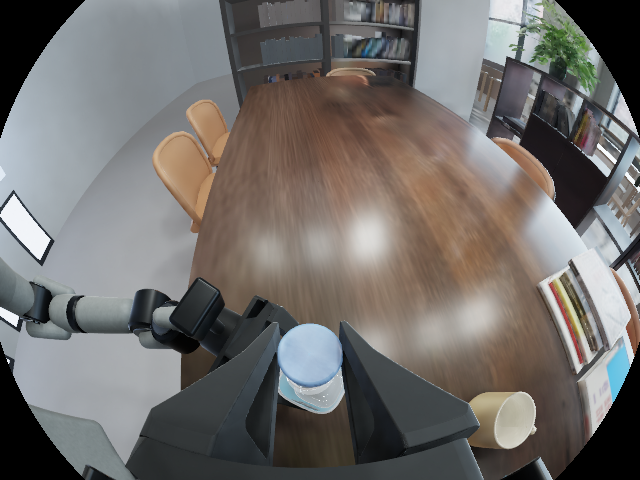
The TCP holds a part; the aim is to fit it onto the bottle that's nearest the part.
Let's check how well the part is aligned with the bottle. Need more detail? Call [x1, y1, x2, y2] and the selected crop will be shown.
[270, 310, 370, 410]
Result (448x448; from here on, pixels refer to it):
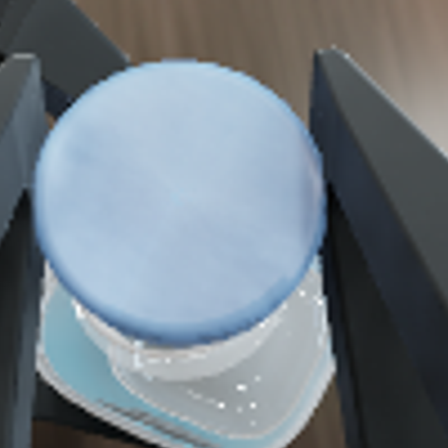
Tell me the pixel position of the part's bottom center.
x=181, y=219
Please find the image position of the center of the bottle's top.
x=166, y=261
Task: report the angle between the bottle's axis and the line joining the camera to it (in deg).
9
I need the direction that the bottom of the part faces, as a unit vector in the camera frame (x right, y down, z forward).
[-0.02, 0.63, 0.78]
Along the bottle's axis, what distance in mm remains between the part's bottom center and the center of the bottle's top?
Can't tell exactly when looking along the axis: about 14 to 29 mm. A look from the side would help.
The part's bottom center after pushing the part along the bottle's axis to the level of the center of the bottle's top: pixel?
x=195, y=242
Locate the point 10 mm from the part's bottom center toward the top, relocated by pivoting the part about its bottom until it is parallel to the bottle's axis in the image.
x=173, y=204
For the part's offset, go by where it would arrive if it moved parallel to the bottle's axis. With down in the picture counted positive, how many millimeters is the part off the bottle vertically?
-3 mm
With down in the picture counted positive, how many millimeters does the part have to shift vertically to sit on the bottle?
3 mm
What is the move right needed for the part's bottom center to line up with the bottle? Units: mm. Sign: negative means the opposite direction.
-4
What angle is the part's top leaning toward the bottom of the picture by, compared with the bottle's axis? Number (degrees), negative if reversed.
0
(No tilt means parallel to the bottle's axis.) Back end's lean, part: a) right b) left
a
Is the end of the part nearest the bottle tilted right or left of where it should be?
left
